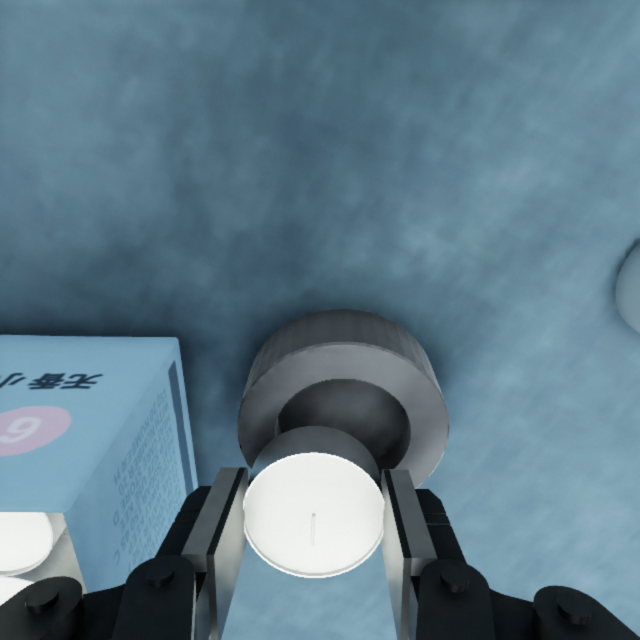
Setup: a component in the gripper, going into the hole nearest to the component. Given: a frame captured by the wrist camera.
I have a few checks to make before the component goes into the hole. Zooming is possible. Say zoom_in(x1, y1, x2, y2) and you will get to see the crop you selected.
zoom_in(120, 270, 470, 620)
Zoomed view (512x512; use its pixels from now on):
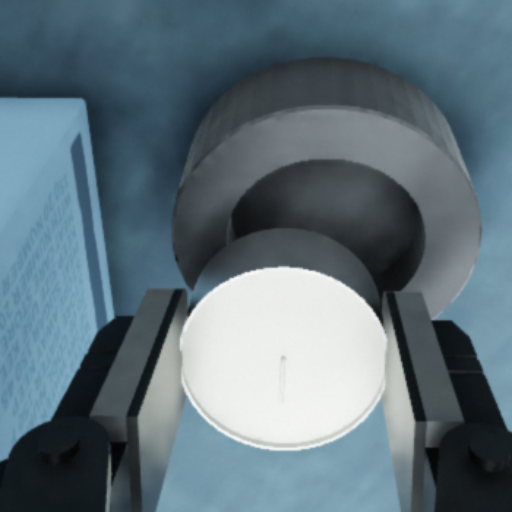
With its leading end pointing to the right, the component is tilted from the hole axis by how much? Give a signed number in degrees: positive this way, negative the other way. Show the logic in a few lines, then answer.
Leading end at (285,313)
10 mm back along its center line: (284,344)
If it were straight, that would be at (284,352)
The difference has a component of 0.1 px to the right
At about 5.35 px/mm, that's 0.1 / 5.35 = 0.0 mm
Its back end leans asin(0.0 / 10) = 0° that way
Answer: 0
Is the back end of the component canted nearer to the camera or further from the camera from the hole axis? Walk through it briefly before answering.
Leading end at (285,313)
10 mm back along its center line: (284,344)
If it were straight, that would be at (284,352)
The difference has a component of 7.4 px nearer to the camera
At about 3.92 px/mm, that's 7.4 / 3.92 = 1.9 mm
Its back end leans asin(1.9 / 10) = 11° that way, so its leading end points further from the camera
Answer: nearer
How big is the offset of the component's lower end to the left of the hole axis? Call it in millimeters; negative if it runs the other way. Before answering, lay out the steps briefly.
Leading end at (285,313), hole at (325,243)
Gap along the axis ≈ 5.9 mm
Pushed straight in, it lands at (286,292)
Its miss has a component of 39.1 px to the left
Scale that way ≈ 4.9 px/mm
Offset = 39.1 / 4.9 = 8.0 mm
Answer: 8.0
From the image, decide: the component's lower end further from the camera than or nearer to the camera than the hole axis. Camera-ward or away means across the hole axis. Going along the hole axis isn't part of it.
further
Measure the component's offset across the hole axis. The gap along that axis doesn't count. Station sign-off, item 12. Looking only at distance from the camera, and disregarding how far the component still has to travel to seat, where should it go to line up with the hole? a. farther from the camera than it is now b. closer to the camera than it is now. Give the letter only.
b
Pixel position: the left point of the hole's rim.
(226,242)
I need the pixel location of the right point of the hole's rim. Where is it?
(425,243)
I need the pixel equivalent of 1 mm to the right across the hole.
5.0
